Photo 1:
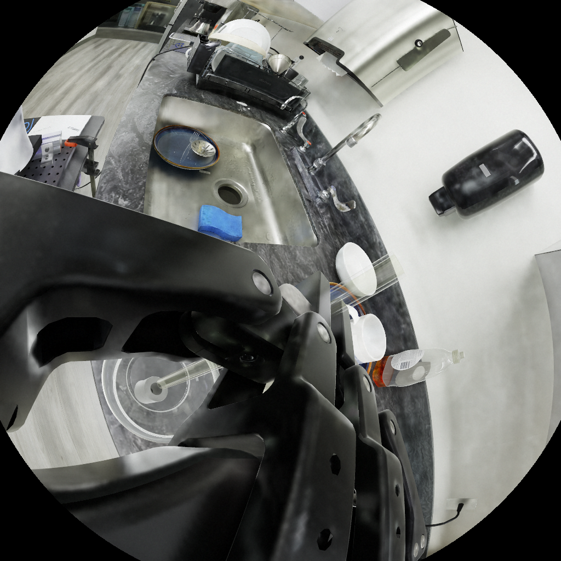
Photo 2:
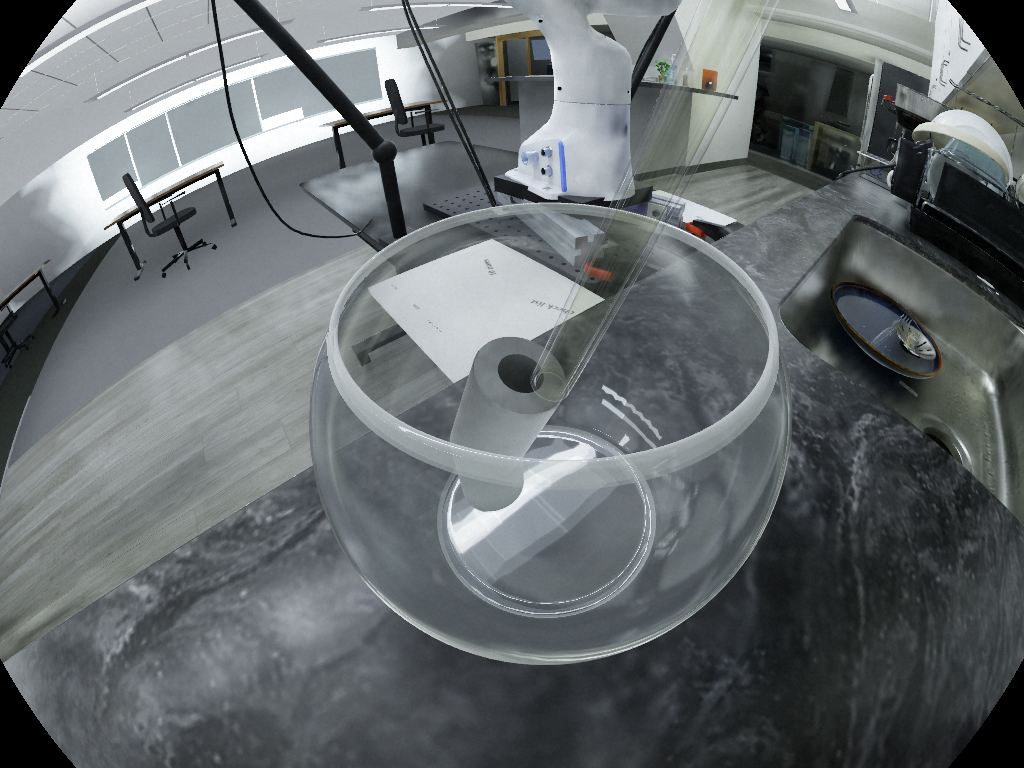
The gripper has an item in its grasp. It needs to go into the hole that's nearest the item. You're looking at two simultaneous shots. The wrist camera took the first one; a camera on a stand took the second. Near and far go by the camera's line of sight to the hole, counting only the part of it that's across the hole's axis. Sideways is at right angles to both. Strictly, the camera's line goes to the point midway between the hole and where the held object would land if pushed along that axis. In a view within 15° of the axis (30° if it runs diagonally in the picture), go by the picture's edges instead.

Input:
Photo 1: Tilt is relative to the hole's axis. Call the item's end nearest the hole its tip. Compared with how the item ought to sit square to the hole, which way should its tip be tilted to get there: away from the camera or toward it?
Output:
Toward it
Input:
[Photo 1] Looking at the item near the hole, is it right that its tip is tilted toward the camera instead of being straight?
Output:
No
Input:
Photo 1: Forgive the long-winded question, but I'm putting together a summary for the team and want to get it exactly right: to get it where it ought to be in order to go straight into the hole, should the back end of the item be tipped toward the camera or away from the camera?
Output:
Away
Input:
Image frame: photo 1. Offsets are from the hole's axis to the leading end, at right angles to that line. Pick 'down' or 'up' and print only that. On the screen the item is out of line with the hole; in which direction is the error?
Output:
up
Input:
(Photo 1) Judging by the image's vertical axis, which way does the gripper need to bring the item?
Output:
Down
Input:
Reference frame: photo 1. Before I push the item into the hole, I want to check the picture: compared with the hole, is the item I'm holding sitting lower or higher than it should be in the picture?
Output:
higher
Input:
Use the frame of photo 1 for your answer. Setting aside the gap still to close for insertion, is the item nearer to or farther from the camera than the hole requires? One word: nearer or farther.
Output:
farther
